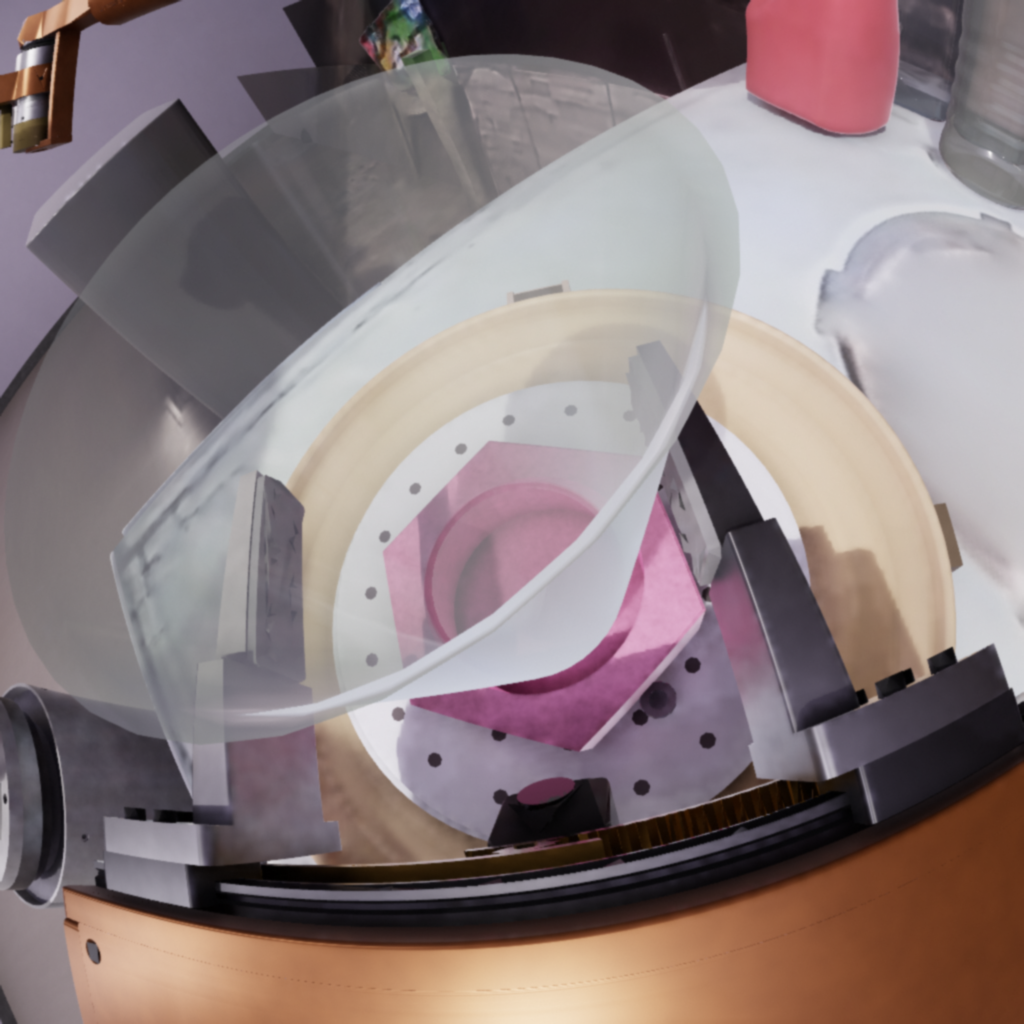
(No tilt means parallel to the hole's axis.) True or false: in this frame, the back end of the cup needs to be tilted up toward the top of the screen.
True

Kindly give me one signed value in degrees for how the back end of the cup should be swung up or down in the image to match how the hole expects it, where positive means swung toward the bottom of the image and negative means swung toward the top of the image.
-2°

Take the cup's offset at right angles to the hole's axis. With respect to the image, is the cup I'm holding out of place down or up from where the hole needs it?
down

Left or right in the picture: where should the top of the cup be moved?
Left

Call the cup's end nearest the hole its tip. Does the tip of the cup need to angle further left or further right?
Further right
